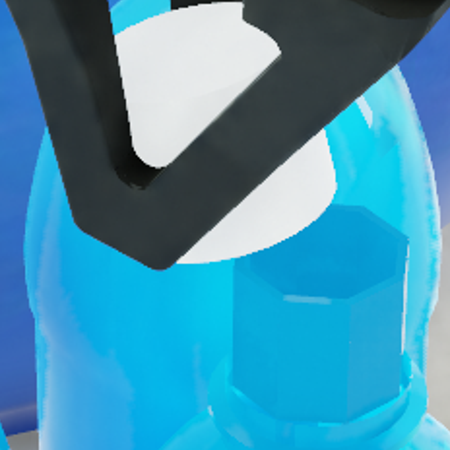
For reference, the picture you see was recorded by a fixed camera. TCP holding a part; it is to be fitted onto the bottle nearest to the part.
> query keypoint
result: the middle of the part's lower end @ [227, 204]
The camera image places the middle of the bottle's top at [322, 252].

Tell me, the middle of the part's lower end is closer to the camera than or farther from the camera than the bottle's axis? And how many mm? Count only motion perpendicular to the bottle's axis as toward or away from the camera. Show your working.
Lower end at [227, 204], bottle at [322, 252]
Gap along the axis ≈ 6.7 mm
Pushed straight on, it lands at [227, 243]
Its miss has a component of 7.0 px farther from the camera
Scale that way ≈ 4.22 px/mm
Offset = 7.0 / 4.22 = 1.7 mm
Answer: farther, 1.7 mm
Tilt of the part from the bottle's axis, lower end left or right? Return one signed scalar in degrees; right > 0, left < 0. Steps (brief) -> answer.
Lower end at [227, 204]
20 mm back along its center line: [194, 77]
If it were straight, that would be at [228, 82]
The difference has a component of 34.9 px left
At about 7.44 px/mm, that's 34.9 / 7.44 = 4.7 mm
Its tail end leans asin(4.7 / 20) = 14° that way, so its lower end points right
Answer: 14
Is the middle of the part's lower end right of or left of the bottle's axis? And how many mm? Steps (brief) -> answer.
Lower end at [227, 204], bottle at [322, 252]
Gap along the axis ≈ 6.7 mm
Pushed straight on, it lands at [227, 243]
Its miss has a component of 94.9 px left
Scale that way ≈ 7.2 px/mm
Offset = 94.9 / 7.2 = 13.2 mm
Answer: left, 13.2 mm
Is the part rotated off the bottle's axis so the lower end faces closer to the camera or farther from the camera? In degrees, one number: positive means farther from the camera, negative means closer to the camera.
-6
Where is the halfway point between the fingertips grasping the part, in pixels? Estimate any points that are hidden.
[177, 187]
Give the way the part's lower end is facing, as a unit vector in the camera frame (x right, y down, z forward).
[0.19, 0.87, 0.46]
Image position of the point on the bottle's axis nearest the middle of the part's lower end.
[323, 212]
